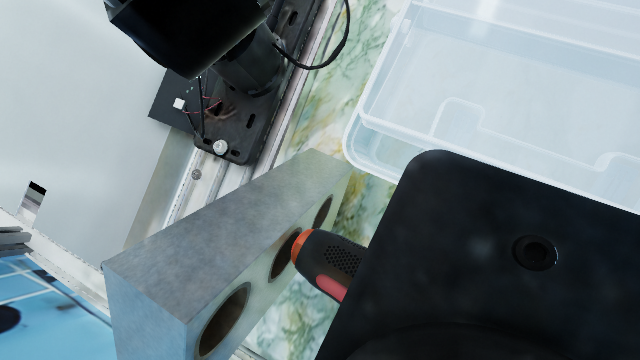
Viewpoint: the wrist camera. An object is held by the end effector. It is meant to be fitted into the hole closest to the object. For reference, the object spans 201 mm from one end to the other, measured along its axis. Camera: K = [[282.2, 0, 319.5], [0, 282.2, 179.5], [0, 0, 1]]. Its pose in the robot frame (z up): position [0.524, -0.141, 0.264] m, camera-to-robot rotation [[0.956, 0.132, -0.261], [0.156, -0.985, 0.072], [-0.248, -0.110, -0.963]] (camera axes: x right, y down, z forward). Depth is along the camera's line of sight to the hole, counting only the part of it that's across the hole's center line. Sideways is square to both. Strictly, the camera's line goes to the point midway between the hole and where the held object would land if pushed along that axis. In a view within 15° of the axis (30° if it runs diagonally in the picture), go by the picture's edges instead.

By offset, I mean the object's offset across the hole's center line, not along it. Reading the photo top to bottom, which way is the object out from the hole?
Toward the top
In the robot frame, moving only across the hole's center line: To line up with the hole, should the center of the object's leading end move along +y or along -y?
-y
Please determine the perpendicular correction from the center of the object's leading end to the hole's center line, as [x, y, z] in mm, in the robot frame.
[-3.4, -11.4, -11.2]
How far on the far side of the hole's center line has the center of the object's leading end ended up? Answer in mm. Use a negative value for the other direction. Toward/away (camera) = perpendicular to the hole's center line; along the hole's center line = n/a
-13.9
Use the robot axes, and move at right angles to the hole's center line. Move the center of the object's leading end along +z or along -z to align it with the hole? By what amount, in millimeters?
11.2 mm -z
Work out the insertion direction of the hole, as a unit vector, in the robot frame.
[-0.96, 0.29, 0.00]
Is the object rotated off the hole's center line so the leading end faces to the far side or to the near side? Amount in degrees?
1 degree to the far side
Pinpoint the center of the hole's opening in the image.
(285, 254)
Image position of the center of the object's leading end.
(296, 242)
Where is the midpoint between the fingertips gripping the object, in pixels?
(456, 331)
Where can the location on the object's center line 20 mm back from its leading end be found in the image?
(329, 261)
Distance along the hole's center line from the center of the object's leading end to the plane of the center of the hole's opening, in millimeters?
5.4 mm
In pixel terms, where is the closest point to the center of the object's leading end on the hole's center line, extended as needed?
(293, 259)
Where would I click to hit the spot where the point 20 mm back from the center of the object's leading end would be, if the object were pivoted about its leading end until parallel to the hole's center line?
(329, 260)
